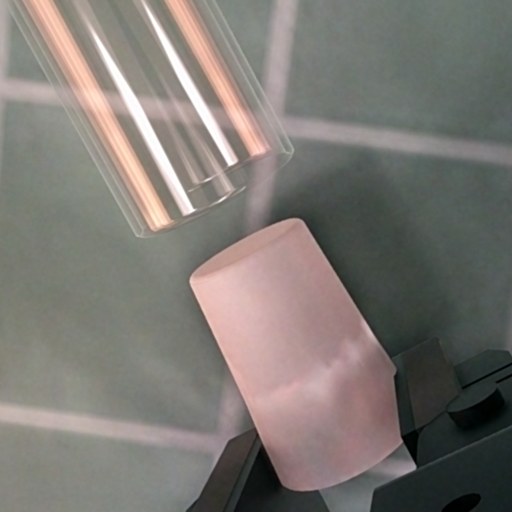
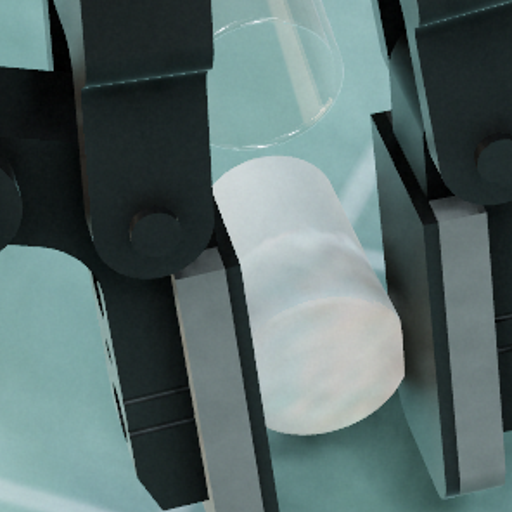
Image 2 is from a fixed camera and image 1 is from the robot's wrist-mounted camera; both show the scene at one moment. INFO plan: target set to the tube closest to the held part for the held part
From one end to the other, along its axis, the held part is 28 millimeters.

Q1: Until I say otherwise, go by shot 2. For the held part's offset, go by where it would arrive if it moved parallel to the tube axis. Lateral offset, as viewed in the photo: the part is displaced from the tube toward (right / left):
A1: Left

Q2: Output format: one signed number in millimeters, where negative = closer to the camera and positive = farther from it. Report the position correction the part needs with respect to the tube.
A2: -9.8

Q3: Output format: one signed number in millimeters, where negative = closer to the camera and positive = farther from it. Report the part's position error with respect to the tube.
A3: 9.8

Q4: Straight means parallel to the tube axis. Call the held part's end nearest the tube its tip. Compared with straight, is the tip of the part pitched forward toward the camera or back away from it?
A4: The tip is pitched back away from the camera.

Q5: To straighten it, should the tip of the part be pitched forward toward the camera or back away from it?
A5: The tip should be pitched forward toward the camera.
